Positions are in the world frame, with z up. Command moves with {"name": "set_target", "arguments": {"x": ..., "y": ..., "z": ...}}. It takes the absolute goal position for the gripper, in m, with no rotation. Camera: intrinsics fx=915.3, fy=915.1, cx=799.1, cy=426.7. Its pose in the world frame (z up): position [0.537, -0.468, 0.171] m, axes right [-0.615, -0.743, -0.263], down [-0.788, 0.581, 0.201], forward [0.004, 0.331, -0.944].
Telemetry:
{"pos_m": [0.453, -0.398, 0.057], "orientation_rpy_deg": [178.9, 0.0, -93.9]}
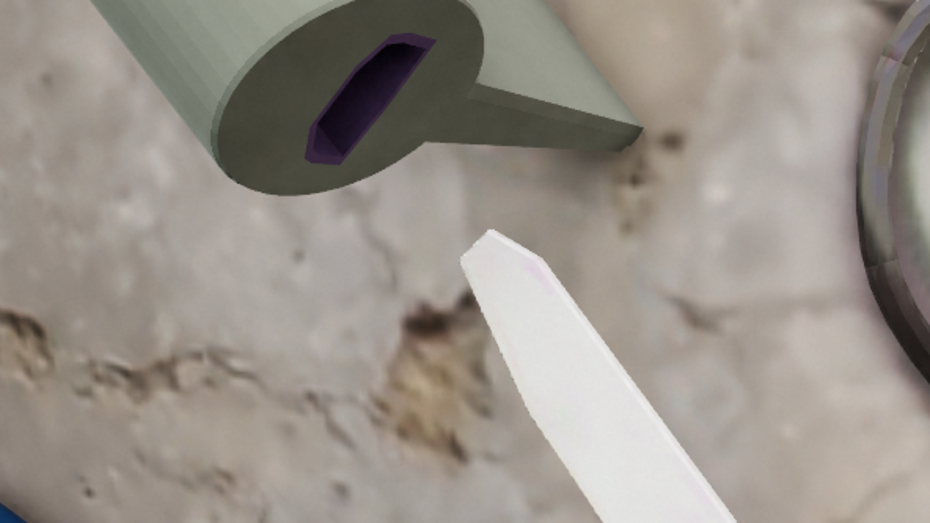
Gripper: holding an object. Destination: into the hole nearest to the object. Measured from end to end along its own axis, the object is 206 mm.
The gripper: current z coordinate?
0.057

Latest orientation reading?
[178.9, 0.0, -93.9]

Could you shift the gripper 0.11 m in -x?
{"name": "set_target", "arguments": {"x": 0.343, "y": -0.398, "z": 0.057}}

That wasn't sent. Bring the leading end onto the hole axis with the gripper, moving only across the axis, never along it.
{"name": "set_target", "arguments": {"x": 0.453, "y": -0.403, "z": 0.068}}
